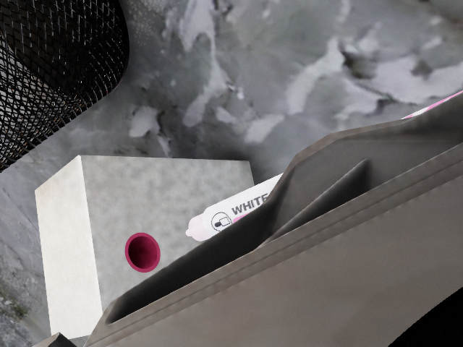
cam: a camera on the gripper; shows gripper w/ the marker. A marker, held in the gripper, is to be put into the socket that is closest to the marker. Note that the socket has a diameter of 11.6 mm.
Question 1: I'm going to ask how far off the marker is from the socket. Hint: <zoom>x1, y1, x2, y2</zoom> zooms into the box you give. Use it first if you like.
<zoom>100, 120, 280, 300</zoom>
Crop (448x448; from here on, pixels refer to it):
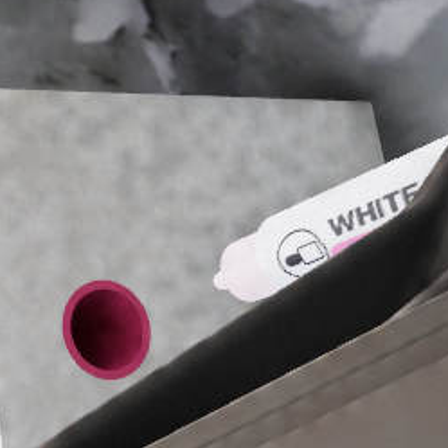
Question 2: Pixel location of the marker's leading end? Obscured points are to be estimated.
[217, 283]
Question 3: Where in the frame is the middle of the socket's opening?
[107, 329]
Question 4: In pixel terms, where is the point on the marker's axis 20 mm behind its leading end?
[316, 241]
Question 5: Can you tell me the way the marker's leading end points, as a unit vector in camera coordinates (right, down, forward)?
[-0.64, 0.33, 0.70]
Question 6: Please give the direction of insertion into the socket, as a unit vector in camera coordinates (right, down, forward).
[-0.63, 0.32, 0.71]
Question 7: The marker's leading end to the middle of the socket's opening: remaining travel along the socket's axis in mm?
25.2 mm
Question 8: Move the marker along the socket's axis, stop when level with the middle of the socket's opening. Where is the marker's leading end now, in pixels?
[116, 324]
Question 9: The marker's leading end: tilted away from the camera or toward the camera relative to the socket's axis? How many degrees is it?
1° toward
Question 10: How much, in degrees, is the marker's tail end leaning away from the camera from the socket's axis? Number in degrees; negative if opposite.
+1
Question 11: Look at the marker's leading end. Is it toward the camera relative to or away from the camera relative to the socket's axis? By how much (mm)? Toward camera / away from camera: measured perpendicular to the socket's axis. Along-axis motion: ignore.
1.6 mm away
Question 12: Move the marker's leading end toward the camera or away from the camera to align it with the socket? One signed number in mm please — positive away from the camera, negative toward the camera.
-1.6
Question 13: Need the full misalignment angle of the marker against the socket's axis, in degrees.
1
